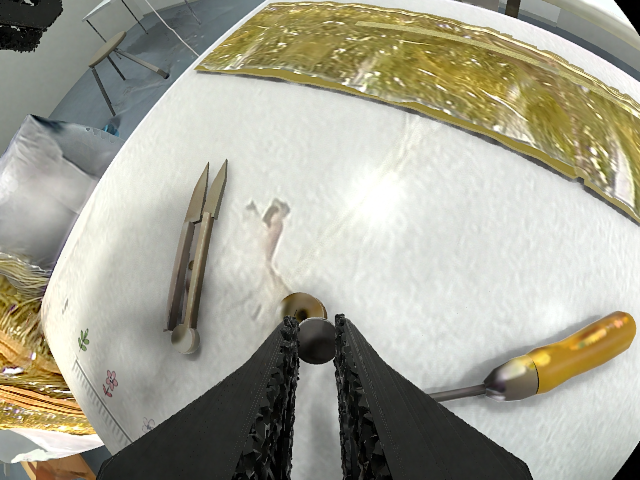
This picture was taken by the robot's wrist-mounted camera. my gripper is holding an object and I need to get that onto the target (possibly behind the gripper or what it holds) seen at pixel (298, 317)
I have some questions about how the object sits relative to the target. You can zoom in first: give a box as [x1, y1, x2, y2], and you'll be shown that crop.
[230, 250, 420, 440]
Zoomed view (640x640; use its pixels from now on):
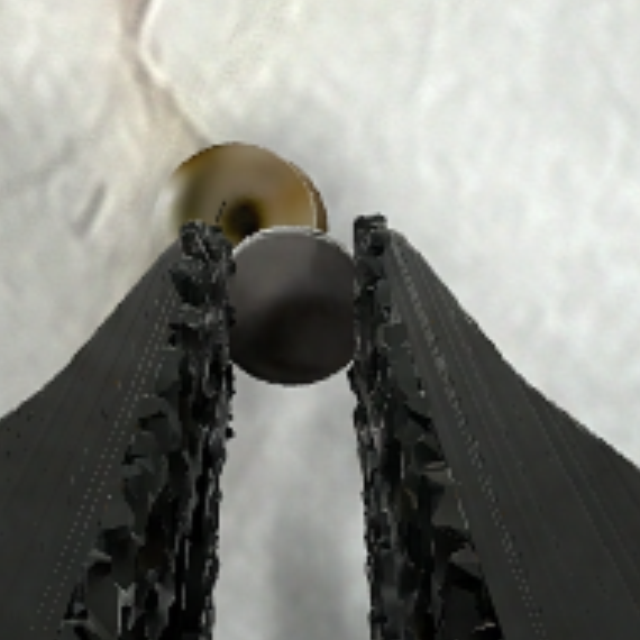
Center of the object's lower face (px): (291, 301)
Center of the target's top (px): (231, 226)
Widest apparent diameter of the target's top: 171 px
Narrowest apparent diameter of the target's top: 163 px
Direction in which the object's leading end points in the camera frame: [0.00, 0.09, 1.00]
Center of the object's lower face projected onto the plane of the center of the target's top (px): (337, 302)
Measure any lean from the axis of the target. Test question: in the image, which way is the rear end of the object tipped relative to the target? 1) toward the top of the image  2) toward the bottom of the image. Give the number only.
2
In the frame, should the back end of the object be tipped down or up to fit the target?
up
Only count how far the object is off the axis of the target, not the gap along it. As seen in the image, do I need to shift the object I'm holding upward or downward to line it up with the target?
upward
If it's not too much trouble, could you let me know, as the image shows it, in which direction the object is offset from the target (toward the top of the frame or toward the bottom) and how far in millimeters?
Toward the bottom of the frame, 10 mm
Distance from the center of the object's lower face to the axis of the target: 18 mm
